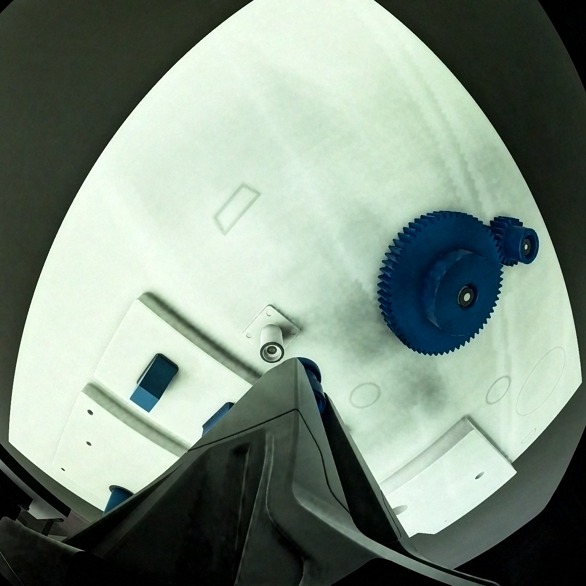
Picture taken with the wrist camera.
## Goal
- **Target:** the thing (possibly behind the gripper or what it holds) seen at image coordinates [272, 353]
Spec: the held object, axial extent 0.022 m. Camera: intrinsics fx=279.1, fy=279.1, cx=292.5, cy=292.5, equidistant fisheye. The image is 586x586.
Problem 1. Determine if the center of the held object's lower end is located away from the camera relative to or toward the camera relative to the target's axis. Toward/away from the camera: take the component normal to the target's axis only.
away
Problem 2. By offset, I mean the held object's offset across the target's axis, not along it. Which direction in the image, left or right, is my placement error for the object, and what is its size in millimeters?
Right, 7.6 mm
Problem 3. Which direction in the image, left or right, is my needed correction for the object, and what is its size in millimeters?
Left, 7.6 mm
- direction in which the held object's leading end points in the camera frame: [-0.07, -0.32, 0.94]
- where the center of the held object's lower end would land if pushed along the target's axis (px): (294, 360)
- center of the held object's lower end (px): (297, 375)
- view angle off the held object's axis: 36°
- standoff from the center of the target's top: 9.5 mm
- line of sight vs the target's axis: 30°
